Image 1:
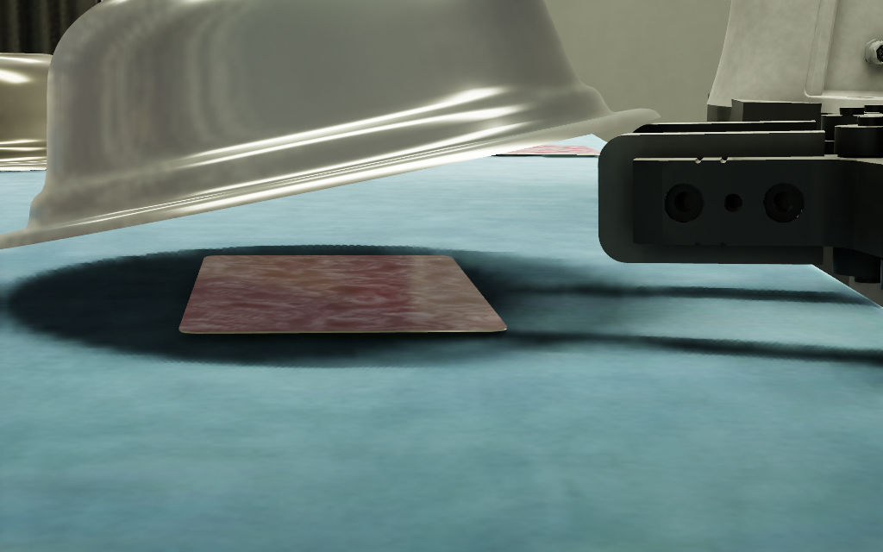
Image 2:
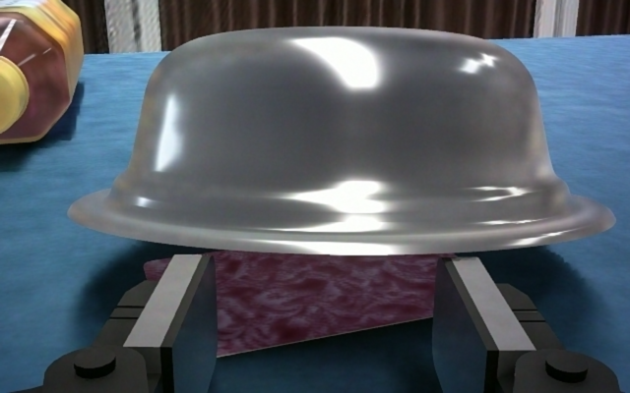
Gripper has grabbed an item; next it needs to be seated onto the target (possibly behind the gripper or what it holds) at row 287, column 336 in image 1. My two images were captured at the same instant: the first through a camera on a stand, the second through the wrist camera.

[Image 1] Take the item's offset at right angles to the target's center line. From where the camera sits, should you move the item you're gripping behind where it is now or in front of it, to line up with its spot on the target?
In front

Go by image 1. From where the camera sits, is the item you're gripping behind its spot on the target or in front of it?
Behind

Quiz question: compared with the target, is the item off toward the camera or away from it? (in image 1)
Away from it

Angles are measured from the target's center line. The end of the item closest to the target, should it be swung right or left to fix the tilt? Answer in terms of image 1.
It should be swung left.

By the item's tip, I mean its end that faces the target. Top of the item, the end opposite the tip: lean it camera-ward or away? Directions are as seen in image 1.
Camera-ward

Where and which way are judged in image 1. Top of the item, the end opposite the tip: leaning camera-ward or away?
Away

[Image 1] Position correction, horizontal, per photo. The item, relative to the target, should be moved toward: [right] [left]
Right

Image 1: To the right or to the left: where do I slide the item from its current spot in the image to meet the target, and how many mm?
To the right, 2 mm
